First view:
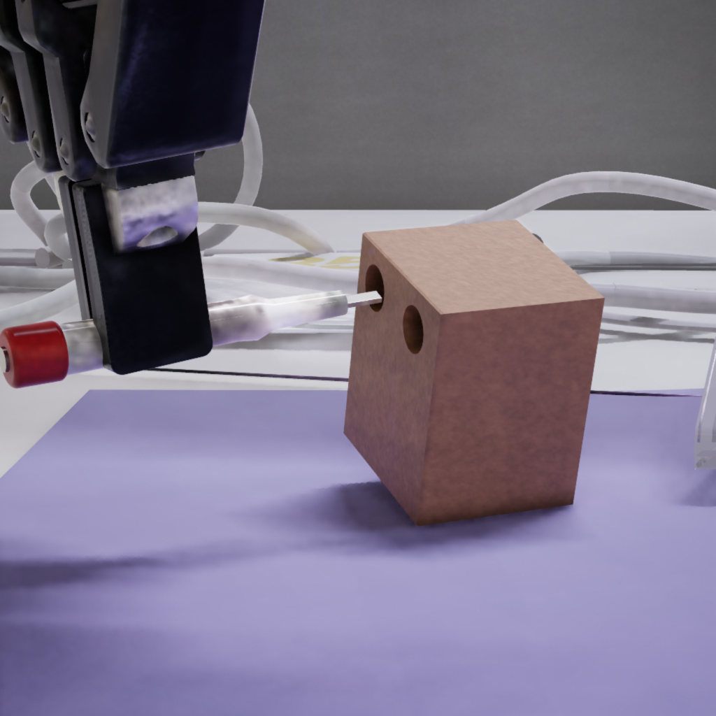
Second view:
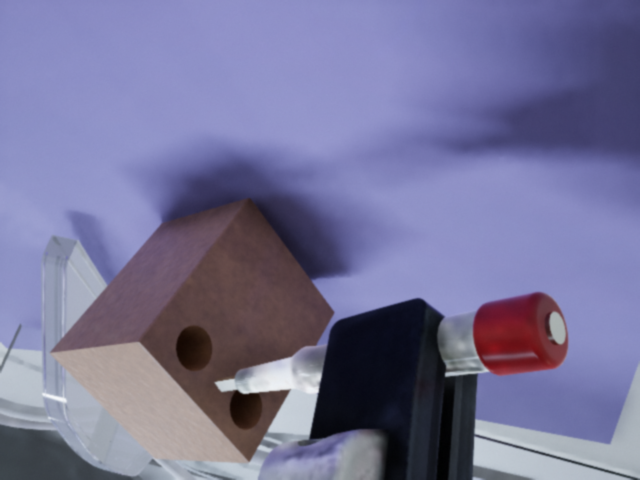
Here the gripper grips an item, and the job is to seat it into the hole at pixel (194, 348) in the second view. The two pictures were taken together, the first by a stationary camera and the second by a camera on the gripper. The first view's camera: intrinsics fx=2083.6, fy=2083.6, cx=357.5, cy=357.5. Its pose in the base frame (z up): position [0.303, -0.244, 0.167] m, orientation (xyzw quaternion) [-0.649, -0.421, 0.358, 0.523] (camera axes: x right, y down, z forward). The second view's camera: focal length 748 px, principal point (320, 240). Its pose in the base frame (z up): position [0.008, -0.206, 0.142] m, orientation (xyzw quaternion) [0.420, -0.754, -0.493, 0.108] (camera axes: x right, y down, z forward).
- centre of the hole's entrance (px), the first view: (413, 329)
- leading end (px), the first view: (379, 296)
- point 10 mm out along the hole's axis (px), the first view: (368, 334)
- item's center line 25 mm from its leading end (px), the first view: (269, 314)
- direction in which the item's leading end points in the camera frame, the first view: [0.90, -0.16, 0.41]
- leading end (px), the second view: (219, 385)
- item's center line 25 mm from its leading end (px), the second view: (297, 372)
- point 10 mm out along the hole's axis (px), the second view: (223, 345)
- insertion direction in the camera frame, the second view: [-0.74, 0.16, 0.65]
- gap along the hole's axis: 4.8 mm
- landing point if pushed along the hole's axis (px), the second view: (205, 386)
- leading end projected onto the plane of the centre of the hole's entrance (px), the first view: (400, 294)
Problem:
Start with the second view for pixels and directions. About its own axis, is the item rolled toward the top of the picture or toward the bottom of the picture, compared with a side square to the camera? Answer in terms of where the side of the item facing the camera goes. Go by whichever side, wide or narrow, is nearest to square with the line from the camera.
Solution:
down
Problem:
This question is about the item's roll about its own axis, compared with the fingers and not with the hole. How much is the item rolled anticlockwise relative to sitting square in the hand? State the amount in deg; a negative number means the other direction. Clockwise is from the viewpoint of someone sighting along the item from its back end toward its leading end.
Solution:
-25
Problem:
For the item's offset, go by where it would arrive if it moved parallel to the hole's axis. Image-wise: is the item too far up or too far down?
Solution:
Too far down
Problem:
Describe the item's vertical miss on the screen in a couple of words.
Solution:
Too far down
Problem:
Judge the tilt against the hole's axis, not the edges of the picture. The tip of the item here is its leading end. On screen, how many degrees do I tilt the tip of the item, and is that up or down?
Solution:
4°, up
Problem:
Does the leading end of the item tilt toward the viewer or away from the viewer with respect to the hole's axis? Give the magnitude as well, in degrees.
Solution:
away, 1°
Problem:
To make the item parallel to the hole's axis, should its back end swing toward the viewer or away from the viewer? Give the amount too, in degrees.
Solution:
away, 1°
